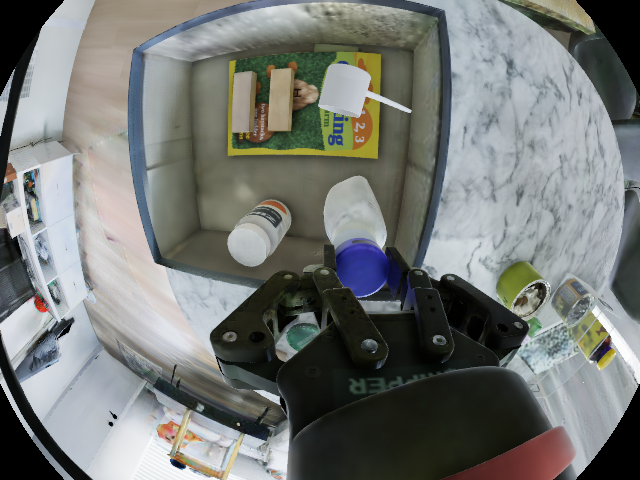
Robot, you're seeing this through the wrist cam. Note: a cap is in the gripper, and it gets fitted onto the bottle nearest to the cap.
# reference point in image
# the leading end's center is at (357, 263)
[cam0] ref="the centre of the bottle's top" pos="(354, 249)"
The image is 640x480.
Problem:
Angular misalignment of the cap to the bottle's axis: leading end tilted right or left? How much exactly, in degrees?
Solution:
left, 8 degrees
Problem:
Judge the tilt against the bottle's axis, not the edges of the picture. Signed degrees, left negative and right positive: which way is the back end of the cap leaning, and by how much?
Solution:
+8°
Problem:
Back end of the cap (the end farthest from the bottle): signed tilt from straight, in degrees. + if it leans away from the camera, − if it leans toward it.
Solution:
-6°
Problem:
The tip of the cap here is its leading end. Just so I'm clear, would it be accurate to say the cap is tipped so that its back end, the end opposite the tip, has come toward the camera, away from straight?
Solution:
Yes
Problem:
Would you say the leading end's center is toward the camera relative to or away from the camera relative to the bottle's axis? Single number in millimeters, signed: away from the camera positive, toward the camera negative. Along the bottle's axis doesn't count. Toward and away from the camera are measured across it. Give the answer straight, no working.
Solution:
2.1
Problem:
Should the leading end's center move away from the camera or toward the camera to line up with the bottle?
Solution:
toward
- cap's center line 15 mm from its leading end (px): (360, 272)
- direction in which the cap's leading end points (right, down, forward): [0.01, -0.32, 0.95]
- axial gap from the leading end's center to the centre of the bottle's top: 16.3 mm
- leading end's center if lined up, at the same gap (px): (354, 260)
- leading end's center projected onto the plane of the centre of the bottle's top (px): (357, 252)
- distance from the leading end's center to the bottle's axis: 3.1 mm
